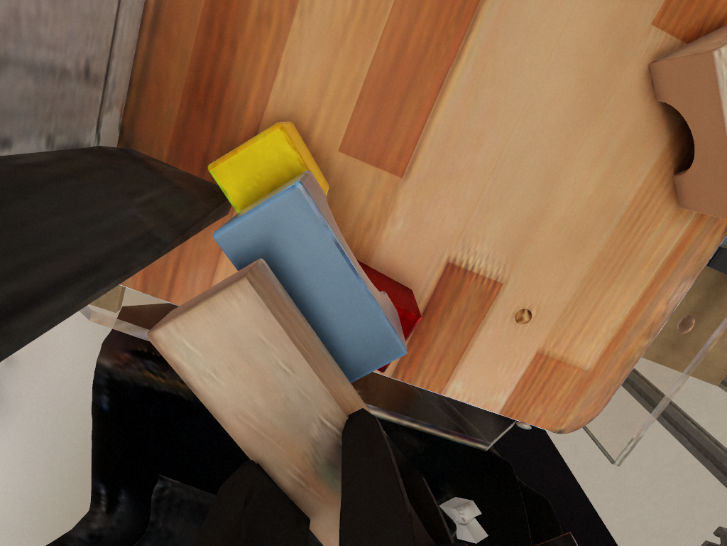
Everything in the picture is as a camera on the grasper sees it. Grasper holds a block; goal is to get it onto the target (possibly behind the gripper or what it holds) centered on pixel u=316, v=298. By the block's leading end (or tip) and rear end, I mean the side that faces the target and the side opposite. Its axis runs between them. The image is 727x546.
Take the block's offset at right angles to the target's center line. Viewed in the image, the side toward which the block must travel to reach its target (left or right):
Left

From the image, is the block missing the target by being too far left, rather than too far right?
No

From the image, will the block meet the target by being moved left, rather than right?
Yes

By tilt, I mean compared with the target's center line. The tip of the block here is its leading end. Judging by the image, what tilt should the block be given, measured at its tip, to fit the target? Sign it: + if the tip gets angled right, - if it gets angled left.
-4°

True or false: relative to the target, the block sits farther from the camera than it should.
True
